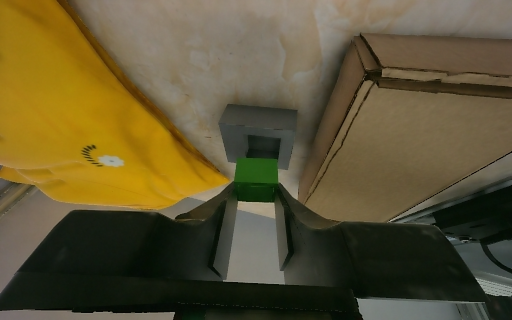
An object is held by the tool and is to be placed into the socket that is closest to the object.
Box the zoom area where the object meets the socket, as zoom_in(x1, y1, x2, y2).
zoom_in(200, 90, 310, 200)
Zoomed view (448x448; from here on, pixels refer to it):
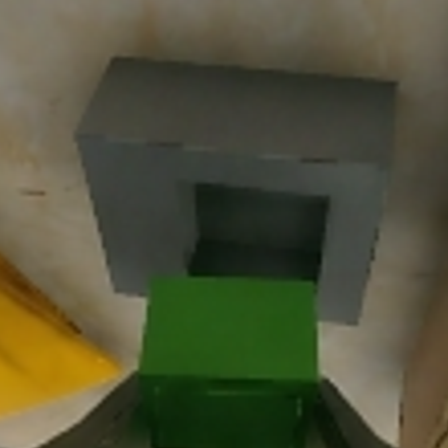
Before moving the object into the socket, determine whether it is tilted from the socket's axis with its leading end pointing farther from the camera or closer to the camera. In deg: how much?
1 degree farther
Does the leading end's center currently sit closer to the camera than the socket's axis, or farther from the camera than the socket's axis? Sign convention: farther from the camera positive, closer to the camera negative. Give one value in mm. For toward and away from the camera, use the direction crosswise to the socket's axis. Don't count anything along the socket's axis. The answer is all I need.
-3
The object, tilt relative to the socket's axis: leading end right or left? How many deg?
8 degrees left
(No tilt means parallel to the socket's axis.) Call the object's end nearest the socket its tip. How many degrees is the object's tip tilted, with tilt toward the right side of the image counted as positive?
-8°
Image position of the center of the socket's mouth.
[251, 241]
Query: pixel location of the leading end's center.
[231, 325]
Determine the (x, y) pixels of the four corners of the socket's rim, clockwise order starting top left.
[175, 179], [329, 197], [317, 294], [186, 277]
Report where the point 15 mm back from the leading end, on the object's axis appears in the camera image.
[228, 387]
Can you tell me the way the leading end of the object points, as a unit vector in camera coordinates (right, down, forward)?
[0.04, -0.78, 0.62]
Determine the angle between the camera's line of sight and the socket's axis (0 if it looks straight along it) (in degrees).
48
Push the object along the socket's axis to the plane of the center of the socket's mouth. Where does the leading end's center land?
[251, 233]
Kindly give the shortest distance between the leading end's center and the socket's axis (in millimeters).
3
